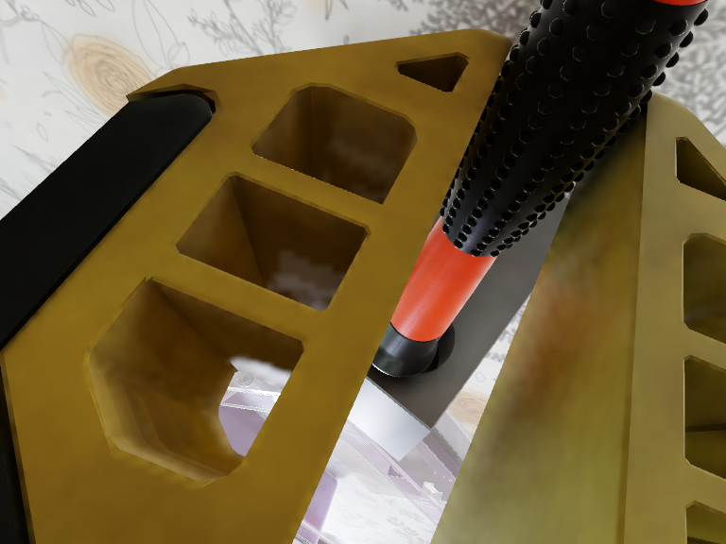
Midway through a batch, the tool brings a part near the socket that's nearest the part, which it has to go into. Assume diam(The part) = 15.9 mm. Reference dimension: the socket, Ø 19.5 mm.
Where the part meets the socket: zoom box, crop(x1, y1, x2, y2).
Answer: crop(220, 160, 520, 460)
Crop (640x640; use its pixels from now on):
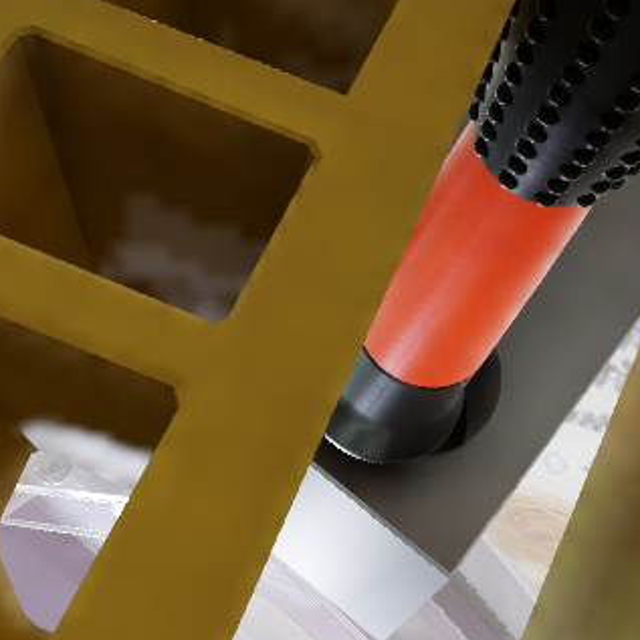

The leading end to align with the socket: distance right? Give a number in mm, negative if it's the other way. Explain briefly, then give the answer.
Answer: Leading end at [379, 389], socket at [407, 363]
Gap along the axis ≈ 1.4 mm
Pushed straight in, it lands at [375, 394]
Its miss has a component of 33.0 px left
Scale that way ≈ 9.85 px/mm
Offset = 33.0 / 9.85 = 3.4 mm
=> +3.4

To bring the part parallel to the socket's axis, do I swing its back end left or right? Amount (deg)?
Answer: right, 1 deg

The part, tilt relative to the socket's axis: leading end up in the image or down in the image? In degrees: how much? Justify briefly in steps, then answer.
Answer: Leading end at [379, 389]
50 mm back along its center line: [555, 125]
If it were straight, that would be at [563, 93]
The difference has a component of 32.9 px down in the image
At about 12.7 px/mm, that's 32.9 / 12.7 = 2.6 mm
Its back end leans asin(2.6 / 50) = 3° that way, so its leading end points up in the image
=> up, 3 deg

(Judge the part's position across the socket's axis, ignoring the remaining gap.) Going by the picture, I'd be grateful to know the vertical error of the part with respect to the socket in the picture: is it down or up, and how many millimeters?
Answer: Down, 3.6 mm

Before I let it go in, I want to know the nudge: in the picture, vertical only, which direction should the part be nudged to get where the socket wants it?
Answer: Up
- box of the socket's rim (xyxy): [311, 276, 501, 455]
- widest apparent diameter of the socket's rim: 197 px
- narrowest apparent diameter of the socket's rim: 171 px
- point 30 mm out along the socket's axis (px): [503, 213]
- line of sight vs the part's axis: 24 deg
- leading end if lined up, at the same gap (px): [411, 357]
